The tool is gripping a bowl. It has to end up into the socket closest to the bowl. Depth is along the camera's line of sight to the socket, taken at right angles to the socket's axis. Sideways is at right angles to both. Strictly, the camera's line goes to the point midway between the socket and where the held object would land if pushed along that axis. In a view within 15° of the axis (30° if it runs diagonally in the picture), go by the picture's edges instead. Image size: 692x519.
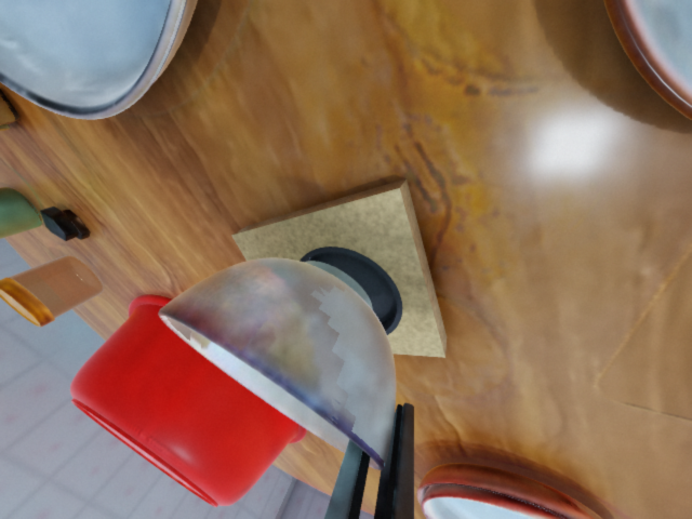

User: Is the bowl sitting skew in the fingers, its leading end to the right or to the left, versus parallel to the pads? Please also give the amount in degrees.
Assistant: Right, 9°

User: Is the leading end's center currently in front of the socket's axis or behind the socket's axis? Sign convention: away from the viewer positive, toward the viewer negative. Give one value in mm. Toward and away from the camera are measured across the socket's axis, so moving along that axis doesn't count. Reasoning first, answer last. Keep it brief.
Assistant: Leading end at (332, 293), socket at (344, 298)
Gap along the axis ≈ 26.9 mm
Pushed straight in, it lands at (348, 270)
Its miss has a component of 25.8 px toward the viewer
Scale that way ≈ 0.97 px/mm
Offset = 25.8 / 0.97 = 26.6 mm
Answer: -26.6

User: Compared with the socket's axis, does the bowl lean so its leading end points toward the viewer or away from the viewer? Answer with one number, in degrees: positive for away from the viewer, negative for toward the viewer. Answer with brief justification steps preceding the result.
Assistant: If it were straight, the bowl would be seen about 48° from end-on
It's seen about 62° from end-on
Its rear end leans 62 - 48 = 14° away from the viewer, so its leading end points toward the viewer
Answer: -14

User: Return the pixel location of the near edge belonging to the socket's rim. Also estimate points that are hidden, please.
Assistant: (367, 262)

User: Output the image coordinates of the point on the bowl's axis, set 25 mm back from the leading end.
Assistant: (310, 326)

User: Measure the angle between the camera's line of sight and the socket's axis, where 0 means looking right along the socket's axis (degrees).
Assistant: 47°

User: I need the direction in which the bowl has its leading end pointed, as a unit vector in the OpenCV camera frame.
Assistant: [0.47, -0.65, 0.60]
